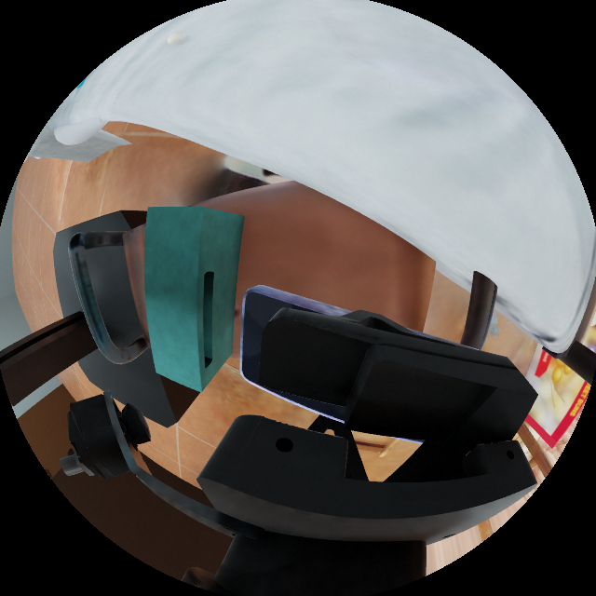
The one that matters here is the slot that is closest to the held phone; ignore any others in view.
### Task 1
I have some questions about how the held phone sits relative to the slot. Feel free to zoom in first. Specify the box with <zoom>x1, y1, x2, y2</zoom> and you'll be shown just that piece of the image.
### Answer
<zoom>130, 200, 300, 370</zoom>
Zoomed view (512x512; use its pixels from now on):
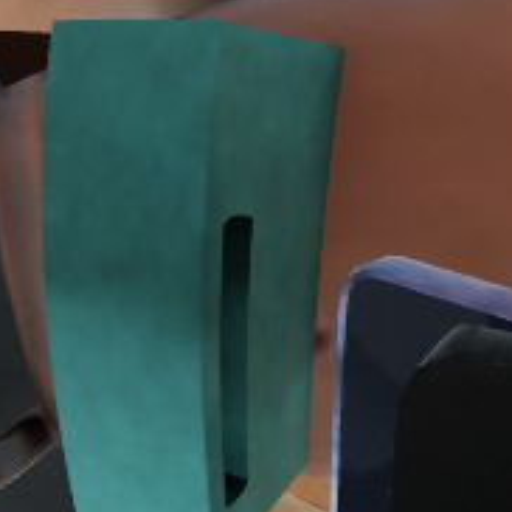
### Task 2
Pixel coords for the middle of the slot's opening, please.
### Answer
(234, 371)
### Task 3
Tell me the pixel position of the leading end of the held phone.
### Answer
(344, 405)
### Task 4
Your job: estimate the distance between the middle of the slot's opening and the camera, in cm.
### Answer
16.1 cm
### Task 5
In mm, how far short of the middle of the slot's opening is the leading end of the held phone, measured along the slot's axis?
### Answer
29 mm
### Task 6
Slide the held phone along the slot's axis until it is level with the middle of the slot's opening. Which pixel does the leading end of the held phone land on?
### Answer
(238, 376)
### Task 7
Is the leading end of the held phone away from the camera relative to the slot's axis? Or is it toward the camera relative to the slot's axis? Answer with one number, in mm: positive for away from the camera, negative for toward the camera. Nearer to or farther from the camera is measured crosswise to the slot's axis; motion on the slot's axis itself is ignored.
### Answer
3
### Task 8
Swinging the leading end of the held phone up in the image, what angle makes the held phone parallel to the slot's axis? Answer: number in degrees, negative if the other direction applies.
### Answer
-8.0
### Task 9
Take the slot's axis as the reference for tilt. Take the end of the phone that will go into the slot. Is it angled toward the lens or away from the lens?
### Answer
Away from the lens
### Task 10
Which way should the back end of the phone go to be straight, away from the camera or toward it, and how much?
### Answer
Away from the camera, 13.5 degrees.
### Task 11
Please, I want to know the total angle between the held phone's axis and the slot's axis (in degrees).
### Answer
15.6
